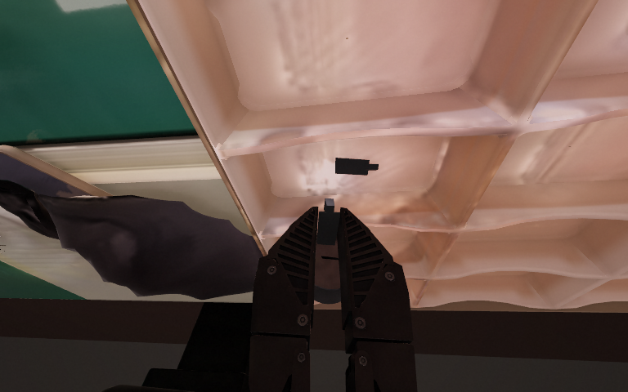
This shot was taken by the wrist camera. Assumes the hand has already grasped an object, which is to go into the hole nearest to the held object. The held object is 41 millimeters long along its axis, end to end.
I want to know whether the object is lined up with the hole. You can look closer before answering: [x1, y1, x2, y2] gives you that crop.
[270, 190, 370, 290]
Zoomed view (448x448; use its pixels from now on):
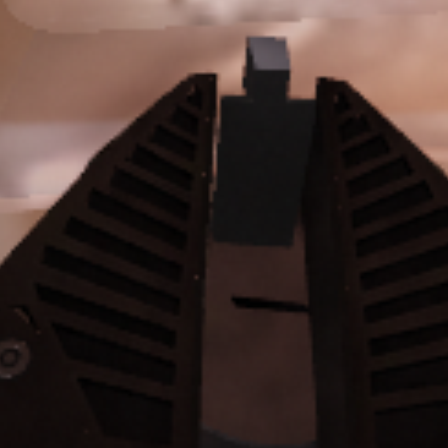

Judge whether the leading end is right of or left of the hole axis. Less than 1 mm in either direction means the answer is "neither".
left

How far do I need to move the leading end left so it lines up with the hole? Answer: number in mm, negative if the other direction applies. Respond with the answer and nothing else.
-5.0

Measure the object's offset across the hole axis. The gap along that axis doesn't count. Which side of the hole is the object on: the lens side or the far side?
the lens side

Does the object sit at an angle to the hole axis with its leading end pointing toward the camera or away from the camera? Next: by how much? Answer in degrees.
toward, 11.2 degrees

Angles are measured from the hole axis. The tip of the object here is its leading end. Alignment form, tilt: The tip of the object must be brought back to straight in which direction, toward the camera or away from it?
The tip must be brought back 11.2° away from the camera.

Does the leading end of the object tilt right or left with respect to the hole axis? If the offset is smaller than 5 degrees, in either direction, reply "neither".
neither
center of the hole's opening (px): (270, 305)
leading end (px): (251, 246)
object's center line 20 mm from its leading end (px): (260, 155)
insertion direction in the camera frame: [-0.04, 0.72, 0.69]
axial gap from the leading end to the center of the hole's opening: 24.4 mm
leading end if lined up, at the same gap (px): (283, 231)
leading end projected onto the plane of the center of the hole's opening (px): (241, 320)
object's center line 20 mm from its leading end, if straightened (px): (261, 174)
